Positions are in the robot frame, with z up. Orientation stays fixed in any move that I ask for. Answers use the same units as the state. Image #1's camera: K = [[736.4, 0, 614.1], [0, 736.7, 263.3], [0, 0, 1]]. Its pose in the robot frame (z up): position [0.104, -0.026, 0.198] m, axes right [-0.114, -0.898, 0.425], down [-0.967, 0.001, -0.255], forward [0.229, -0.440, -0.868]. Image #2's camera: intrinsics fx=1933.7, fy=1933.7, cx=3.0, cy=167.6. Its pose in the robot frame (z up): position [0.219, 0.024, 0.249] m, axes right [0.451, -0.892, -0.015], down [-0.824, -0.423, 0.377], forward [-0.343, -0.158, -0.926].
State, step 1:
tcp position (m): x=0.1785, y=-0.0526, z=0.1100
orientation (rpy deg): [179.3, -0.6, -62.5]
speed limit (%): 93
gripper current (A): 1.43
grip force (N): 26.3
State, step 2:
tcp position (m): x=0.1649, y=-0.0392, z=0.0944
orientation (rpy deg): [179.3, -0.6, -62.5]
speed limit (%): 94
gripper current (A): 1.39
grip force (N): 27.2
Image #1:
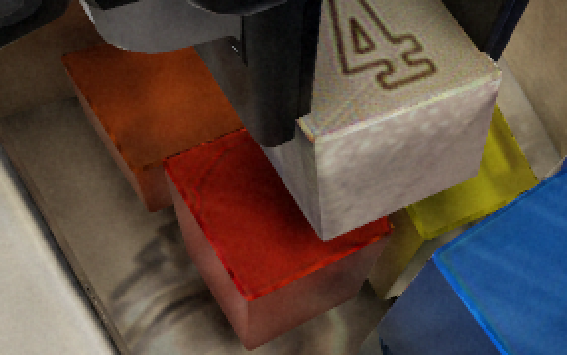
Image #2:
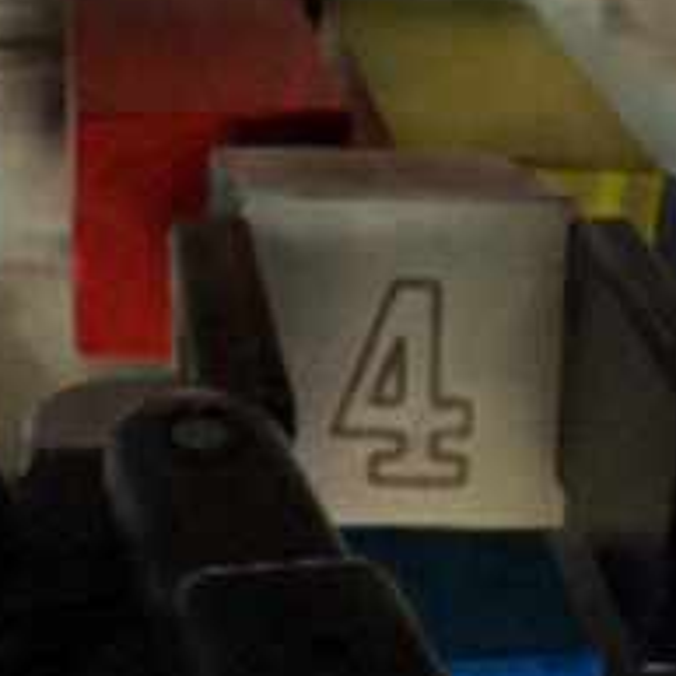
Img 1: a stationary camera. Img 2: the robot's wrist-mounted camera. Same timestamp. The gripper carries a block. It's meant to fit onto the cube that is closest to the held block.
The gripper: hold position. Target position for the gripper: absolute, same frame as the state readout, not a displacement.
x=0.1649, y=-0.0392, z=0.0944

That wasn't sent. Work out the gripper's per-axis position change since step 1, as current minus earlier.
x=-0.0136, y=0.0134, z=-0.0156

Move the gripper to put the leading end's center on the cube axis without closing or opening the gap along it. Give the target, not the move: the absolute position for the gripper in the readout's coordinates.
x=0.1593, y=-0.0275, z=0.0944
